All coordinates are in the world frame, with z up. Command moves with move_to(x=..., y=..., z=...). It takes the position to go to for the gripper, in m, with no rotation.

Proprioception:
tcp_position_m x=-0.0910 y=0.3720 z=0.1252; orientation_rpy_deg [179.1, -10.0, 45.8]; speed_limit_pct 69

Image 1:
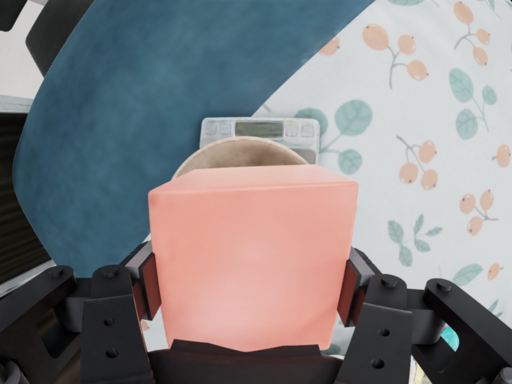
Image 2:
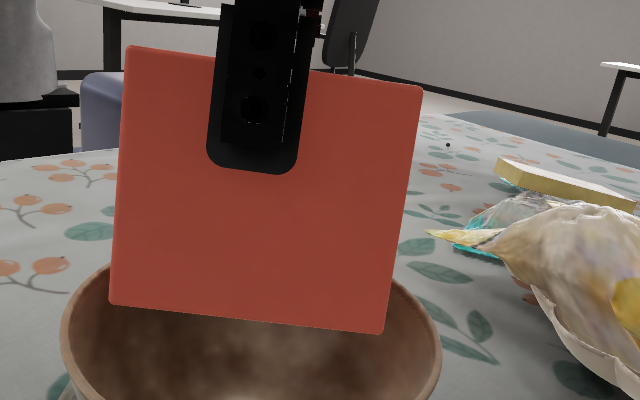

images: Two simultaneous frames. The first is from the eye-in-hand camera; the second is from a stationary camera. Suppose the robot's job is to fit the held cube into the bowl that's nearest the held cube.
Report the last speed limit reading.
69%
